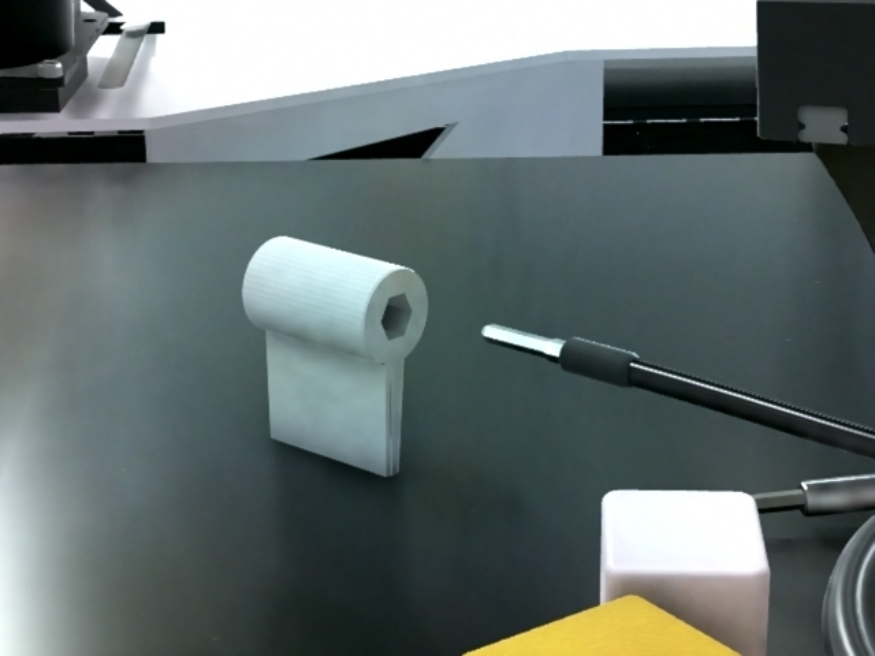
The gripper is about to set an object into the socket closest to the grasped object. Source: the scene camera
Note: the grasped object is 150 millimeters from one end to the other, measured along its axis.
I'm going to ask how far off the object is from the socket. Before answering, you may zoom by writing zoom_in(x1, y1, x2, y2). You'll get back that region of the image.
zoom_in(300, 180, 600, 480)
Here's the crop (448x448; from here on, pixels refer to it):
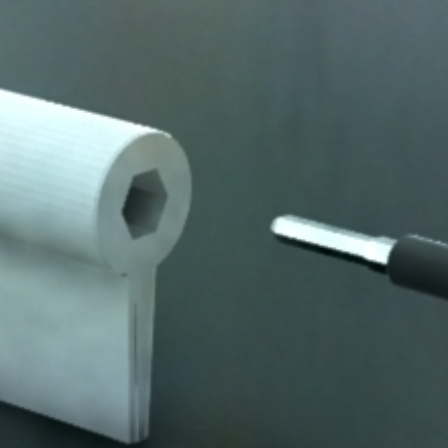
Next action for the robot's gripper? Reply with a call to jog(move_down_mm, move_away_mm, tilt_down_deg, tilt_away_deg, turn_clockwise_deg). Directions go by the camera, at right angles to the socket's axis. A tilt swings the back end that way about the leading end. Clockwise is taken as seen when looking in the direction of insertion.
jog(1.8, 0.0, 0, 0, 0)
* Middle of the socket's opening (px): [144, 204]
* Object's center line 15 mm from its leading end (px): [366, 251]
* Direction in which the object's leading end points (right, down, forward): [-0.77, -0.21, 0.60]
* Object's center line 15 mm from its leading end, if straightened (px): [366, 251]
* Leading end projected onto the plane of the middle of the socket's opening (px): [148, 191]
